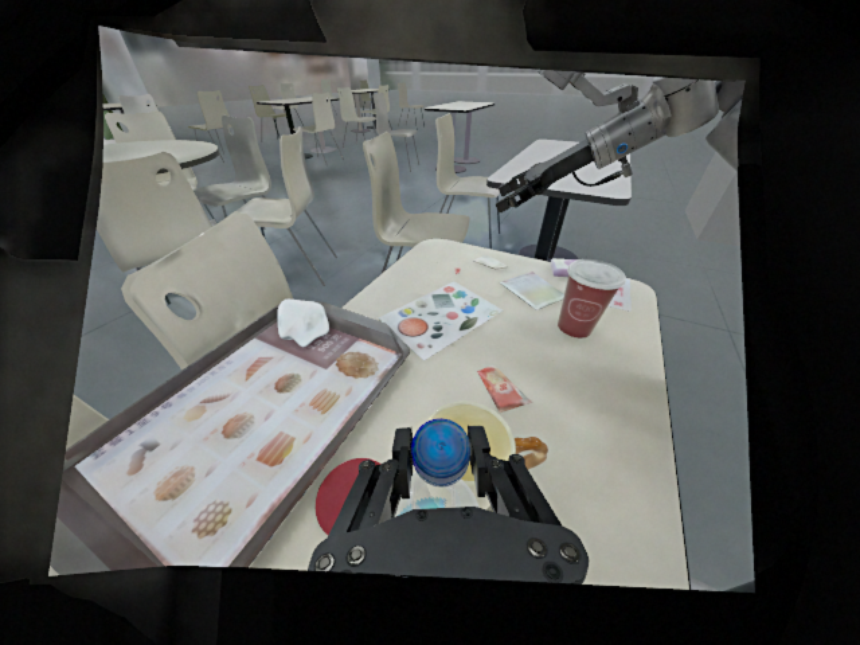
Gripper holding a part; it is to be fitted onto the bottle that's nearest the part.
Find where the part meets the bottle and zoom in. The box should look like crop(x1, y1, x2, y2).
crop(370, 380, 510, 520)
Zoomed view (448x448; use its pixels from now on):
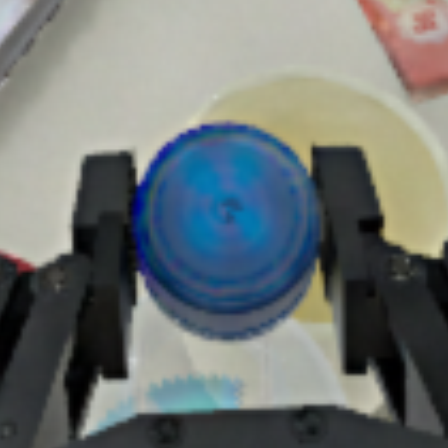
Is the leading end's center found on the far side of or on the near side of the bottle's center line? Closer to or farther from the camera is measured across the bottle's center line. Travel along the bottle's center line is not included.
Far side
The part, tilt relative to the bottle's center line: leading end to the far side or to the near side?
Far side
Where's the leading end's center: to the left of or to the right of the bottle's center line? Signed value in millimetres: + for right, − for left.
2.8
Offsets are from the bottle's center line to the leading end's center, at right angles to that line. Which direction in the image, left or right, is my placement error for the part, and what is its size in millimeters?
Right, 2.8 mm
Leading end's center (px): (226, 244)
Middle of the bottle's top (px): (204, 362)
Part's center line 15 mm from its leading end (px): (226, 212)
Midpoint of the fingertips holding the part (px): (224, 177)
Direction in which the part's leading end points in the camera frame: [0.02, 0.67, 0.75]
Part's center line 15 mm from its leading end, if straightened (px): (229, 199)
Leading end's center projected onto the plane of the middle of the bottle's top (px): (223, 293)
